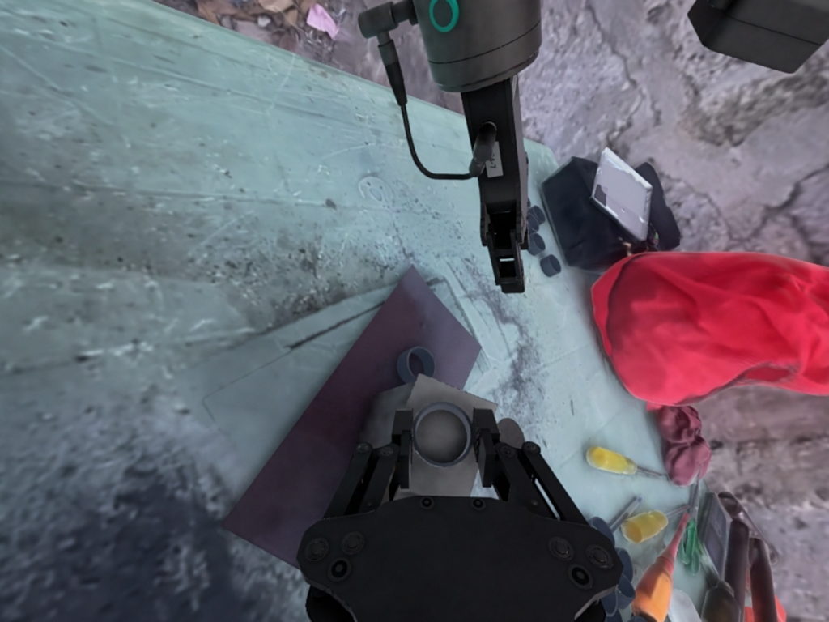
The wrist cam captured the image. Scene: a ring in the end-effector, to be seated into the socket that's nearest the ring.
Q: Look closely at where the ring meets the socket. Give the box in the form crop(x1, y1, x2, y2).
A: crop(390, 370, 530, 510)
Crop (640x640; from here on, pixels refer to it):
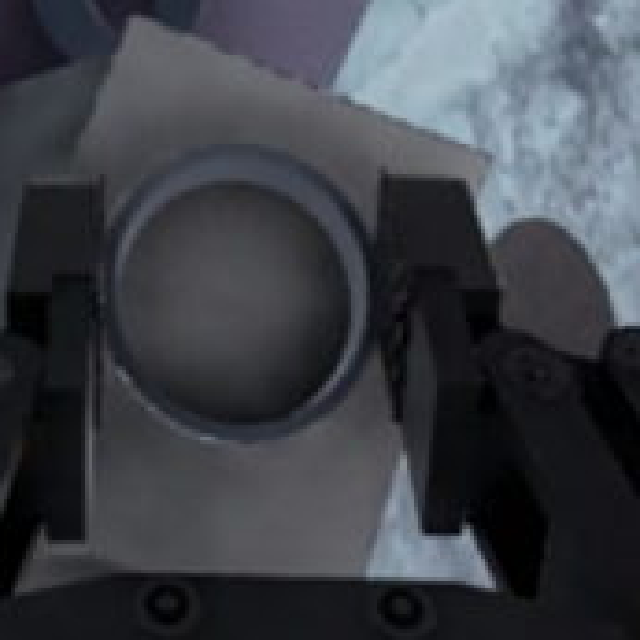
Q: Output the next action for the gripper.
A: Shift the ring 2.9 mm toward the top of the picture. Then slide it straight in.
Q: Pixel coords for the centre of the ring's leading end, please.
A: (234, 300)
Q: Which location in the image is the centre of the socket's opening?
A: (228, 283)
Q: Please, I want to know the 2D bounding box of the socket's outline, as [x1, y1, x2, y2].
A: [92, 144, 364, 431]
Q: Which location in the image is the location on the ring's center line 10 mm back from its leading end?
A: (238, 291)
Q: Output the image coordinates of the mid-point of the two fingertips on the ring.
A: (238, 223)
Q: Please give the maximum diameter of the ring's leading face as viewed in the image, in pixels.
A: 279 px
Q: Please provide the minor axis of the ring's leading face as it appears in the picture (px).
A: 261 px
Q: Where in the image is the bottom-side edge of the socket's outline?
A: (232, 432)
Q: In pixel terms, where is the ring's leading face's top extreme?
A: (230, 166)
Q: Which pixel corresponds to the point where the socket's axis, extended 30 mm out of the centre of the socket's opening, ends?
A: (241, 251)
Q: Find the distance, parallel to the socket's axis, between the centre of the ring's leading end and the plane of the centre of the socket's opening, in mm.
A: Can't tell exactly from nearly end-on: about 0 to 14 mm. A look from the side would settle it.
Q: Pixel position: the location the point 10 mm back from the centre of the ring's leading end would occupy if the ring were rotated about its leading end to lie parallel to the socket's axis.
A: (238, 291)
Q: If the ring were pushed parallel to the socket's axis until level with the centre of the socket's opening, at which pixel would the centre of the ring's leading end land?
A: (230, 309)
